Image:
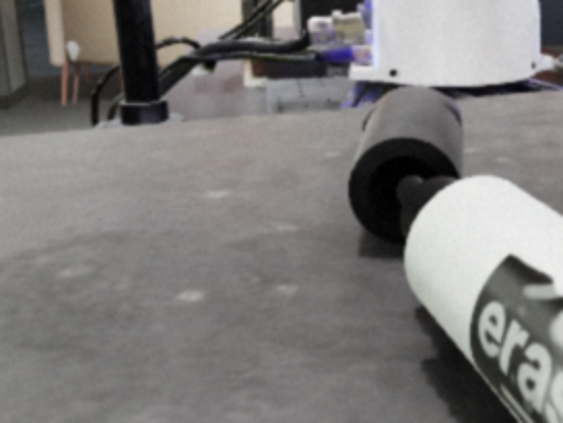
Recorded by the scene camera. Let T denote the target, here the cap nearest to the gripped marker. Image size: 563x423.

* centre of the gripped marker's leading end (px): (405, 185)
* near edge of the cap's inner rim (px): (410, 156)
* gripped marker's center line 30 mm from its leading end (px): (516, 285)
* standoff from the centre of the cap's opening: 2.8 mm
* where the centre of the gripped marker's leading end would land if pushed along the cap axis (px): (406, 178)

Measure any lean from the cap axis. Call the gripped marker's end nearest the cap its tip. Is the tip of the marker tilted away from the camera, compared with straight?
Yes

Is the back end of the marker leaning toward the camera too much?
Yes

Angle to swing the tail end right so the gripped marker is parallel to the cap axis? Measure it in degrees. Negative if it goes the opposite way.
-24

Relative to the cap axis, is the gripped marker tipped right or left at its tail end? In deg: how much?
right, 24°

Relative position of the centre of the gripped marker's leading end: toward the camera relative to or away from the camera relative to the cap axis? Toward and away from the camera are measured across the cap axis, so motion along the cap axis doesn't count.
toward

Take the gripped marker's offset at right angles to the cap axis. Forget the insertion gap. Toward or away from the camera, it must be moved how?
Away from the camera
